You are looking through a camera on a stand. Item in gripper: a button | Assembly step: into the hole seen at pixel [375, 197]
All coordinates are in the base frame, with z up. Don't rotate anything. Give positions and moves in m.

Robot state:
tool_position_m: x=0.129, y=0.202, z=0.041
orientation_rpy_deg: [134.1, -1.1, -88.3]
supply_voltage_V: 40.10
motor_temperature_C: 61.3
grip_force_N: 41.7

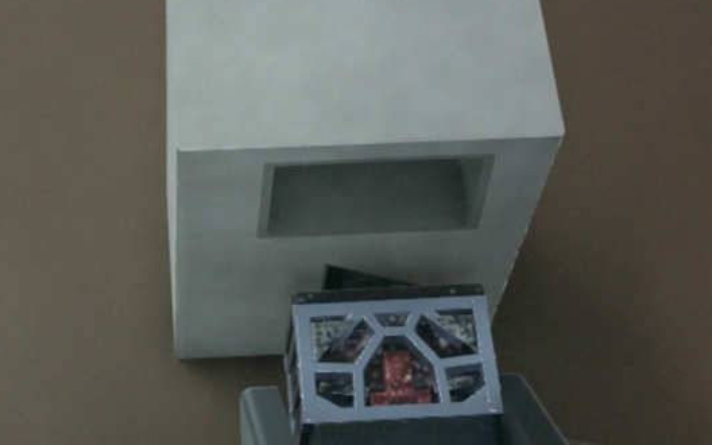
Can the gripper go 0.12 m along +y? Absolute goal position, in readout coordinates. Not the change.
x=0.129, y=0.322, z=0.041
